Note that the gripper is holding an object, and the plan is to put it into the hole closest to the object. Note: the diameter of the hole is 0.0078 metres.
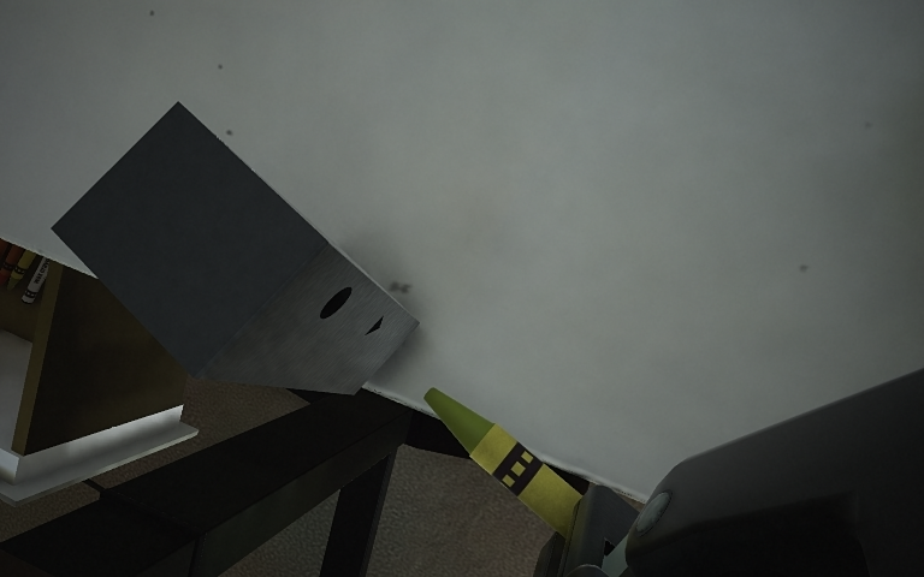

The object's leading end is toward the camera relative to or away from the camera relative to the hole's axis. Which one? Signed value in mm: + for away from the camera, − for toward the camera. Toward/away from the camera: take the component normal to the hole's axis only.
9

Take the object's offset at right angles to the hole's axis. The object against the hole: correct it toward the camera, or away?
toward the camera

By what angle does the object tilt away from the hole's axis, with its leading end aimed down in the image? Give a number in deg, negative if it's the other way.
3

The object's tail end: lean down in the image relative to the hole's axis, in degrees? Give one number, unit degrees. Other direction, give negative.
-3
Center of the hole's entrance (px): x=336, y=303
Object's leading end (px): x=427, y=392
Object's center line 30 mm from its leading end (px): x=552, y=499
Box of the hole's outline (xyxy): [319, 286, 351, 319]
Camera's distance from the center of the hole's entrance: 12.4 cm
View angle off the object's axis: 82°
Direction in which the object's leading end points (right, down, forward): [-0.76, -0.61, 0.20]
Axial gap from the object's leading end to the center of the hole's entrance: 22 mm
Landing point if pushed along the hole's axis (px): x=345, y=313
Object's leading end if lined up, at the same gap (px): x=424, y=387
